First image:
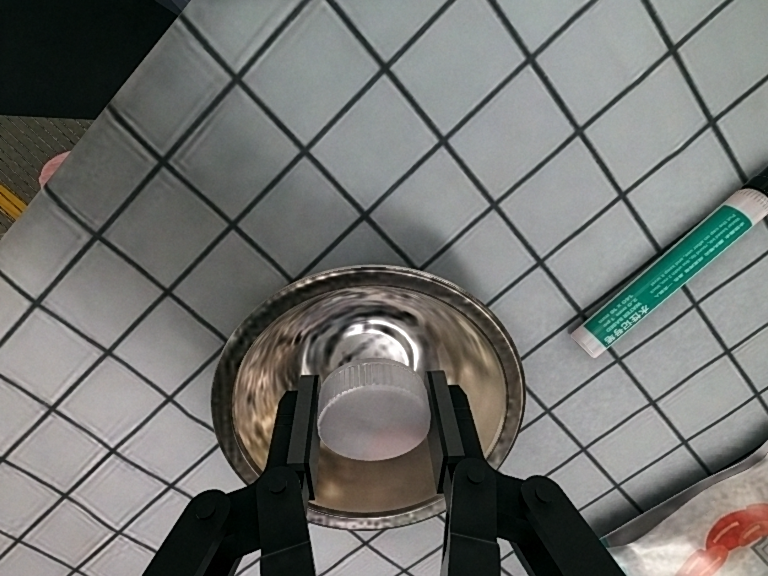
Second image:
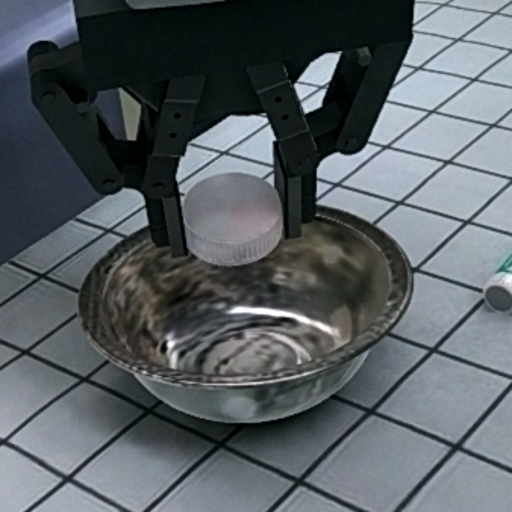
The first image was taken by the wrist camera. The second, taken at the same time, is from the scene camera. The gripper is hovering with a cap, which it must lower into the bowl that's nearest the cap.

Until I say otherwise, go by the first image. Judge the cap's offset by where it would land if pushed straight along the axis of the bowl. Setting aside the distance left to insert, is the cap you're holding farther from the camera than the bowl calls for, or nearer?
Nearer
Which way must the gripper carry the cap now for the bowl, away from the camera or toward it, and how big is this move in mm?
Away from the camera, 18.0 mm.
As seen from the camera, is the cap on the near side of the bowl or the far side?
near
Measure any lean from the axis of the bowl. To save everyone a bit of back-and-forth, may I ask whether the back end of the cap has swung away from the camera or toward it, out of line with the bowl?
Away
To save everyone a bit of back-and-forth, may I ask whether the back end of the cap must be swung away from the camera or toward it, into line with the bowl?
Toward
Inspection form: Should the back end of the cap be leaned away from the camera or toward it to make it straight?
The back end should be leaned 13° toward the camera.
